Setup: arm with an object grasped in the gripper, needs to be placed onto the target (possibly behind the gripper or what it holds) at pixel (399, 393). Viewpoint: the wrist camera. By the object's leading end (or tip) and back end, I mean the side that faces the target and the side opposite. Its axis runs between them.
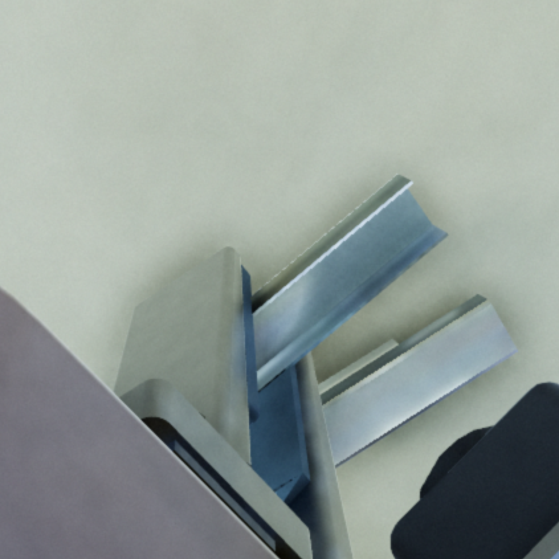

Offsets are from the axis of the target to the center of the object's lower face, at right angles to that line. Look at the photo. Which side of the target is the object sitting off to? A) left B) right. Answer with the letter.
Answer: A

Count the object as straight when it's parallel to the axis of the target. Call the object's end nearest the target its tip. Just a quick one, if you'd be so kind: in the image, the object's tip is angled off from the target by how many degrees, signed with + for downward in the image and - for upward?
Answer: -8°

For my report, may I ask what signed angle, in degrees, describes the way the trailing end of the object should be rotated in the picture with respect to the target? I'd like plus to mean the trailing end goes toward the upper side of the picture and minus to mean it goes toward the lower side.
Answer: +8°

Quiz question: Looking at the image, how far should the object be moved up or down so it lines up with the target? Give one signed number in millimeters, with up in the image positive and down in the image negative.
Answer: -22.9 mm

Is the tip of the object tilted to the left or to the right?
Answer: The tip is tilted to the left.

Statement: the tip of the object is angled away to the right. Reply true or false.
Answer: false

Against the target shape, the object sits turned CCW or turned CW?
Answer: CCW
